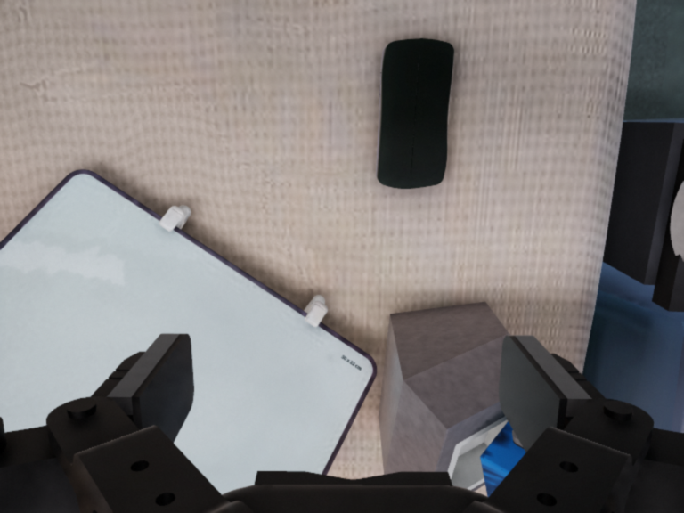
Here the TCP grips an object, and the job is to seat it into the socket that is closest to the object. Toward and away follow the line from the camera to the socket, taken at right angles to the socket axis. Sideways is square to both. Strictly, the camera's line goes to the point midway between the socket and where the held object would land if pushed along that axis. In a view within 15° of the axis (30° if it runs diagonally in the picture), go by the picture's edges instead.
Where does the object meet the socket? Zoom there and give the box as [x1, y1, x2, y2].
[400, 293, 620, 513]
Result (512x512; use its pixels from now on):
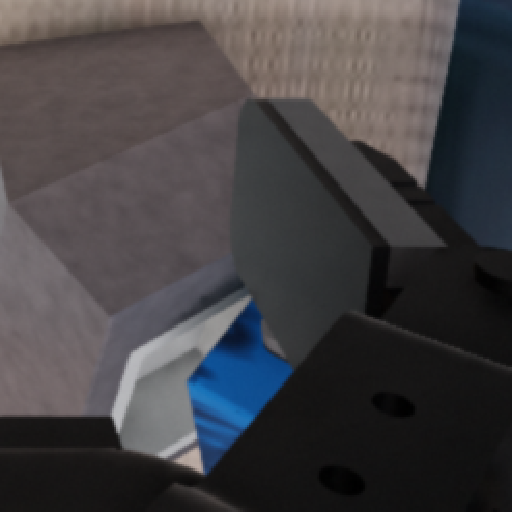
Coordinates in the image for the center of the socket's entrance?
(202, 376)
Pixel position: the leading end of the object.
(261, 375)
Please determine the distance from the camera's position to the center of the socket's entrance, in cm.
42.3 cm
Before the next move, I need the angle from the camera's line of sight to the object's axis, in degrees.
68°
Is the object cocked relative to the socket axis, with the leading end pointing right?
no
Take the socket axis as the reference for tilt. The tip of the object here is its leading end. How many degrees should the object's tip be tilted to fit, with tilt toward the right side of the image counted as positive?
18°
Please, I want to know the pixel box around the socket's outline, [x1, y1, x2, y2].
[100, 263, 305, 488]
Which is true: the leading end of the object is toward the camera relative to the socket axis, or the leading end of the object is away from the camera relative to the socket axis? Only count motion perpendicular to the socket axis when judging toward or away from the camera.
toward
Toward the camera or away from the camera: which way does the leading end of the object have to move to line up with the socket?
away
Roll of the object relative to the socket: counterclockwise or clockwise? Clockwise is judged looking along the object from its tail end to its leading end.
counterclockwise
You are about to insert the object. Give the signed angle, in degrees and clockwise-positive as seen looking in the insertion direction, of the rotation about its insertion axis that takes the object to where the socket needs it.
+12°
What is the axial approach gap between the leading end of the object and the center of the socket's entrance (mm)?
17.6 mm
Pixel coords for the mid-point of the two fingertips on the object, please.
(291, 398)
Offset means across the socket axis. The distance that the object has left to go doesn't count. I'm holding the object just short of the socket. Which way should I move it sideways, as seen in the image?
Left.
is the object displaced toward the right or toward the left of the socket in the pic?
toward the right
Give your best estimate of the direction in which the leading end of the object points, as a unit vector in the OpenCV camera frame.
[-0.66, -0.21, 0.72]
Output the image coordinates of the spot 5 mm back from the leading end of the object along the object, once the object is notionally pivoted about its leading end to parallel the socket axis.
(274, 388)
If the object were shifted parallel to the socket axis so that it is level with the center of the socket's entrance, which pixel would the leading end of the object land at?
(218, 330)
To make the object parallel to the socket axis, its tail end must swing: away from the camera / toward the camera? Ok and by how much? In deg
away, 7°
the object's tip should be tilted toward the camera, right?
yes
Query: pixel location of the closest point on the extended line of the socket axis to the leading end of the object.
(243, 421)
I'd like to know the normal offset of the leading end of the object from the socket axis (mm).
23.2 mm
